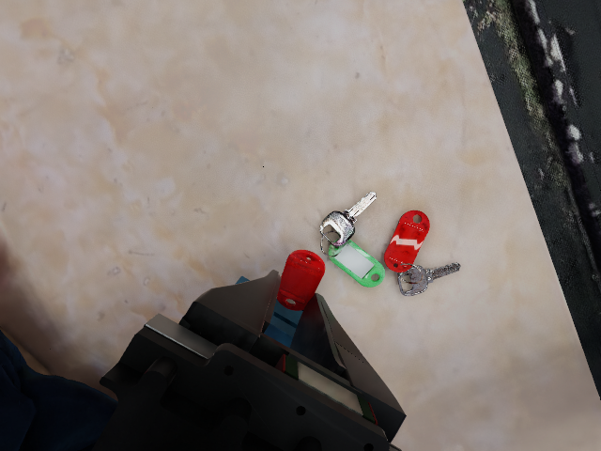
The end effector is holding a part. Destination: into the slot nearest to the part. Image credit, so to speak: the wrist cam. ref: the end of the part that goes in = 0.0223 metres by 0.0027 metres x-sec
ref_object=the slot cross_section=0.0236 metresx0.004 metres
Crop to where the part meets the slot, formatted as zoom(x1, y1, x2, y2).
zoom(240, 240, 360, 360)
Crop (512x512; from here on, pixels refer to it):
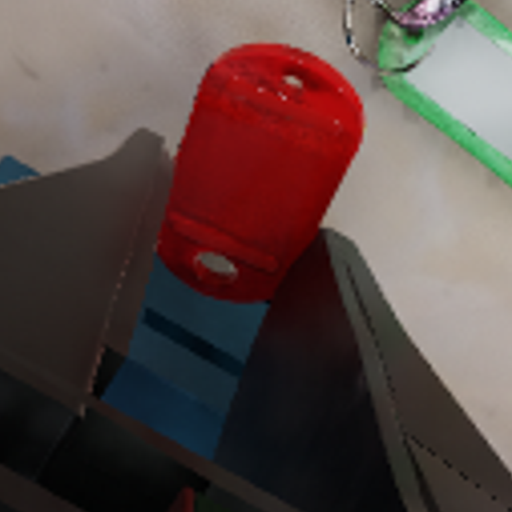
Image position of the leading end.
(206, 289)
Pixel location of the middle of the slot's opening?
(212, 353)
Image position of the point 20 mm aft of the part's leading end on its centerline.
(242, 204)
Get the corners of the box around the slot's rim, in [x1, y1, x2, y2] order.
[141, 307, 281, 401]
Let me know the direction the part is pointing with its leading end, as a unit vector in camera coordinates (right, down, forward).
[-0.27, 0.77, 0.58]
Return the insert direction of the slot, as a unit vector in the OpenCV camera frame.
[-0.48, 0.82, 0.32]
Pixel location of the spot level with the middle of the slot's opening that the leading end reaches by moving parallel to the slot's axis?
(176, 333)
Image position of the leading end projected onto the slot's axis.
(241, 309)
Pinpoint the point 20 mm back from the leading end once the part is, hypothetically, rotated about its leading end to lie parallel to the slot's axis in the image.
(272, 189)
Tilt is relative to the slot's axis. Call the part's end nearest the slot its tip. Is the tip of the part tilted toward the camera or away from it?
away
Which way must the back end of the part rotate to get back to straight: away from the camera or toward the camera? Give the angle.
Away from the camera, 19°
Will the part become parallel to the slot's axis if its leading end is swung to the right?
no
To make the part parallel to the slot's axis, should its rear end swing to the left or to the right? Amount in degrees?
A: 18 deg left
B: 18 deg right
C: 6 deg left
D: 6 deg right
D
